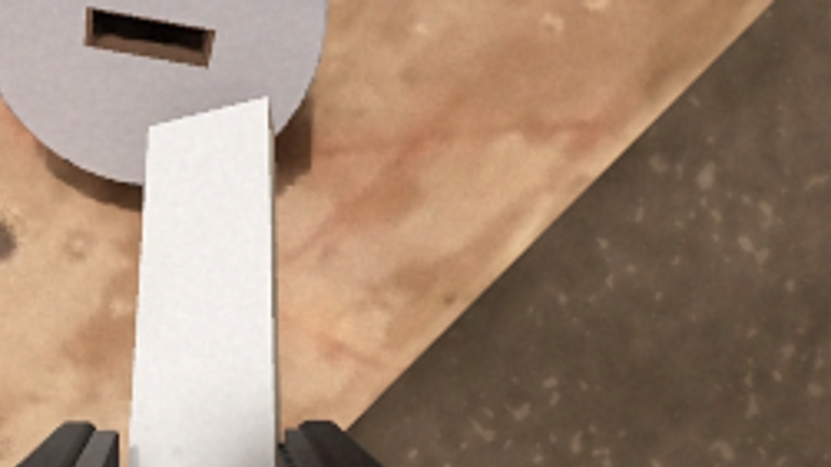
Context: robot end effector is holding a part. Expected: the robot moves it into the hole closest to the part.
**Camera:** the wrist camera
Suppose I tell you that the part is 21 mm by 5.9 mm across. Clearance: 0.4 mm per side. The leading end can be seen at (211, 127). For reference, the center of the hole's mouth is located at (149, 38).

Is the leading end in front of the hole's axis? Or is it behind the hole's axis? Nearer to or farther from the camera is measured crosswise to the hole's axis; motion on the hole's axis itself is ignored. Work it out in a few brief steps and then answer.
Leading end at (211, 127), hole at (149, 38)
Gap along the axis ≈ 26.8 mm
Pushed straight in, it lands at (214, 29)
Its miss has a component of 13.2 px toward the viewer
Scale that way ≈ 5.37 px/mm
Offset = 13.2 / 5.37 = 2.5 mm
Answer: In front

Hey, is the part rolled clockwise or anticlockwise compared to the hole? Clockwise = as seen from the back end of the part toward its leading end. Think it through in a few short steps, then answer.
Across its leading end, its midline runs from (154, 141) to (271, 112)
Matched to the hole, that would run from (151, 117) to (270, 136)
So it's rolled about 26° anticlockwise
Answer: Anticlockwise

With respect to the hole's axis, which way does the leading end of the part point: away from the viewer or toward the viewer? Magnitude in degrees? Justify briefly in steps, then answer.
If it were straight, the part would be seen about 37° from end-on
It's seen about 38° from end-on
Its back end leans 38 - 37 = 1° away from the viewer, so its leading end points toward the viewer
Answer: 1 deg toward

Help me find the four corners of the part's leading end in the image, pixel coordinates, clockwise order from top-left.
(148, 127), (268, 96), (274, 127), (159, 155)

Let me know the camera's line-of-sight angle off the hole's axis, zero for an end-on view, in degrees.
33

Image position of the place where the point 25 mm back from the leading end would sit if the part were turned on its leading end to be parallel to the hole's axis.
(208, 232)
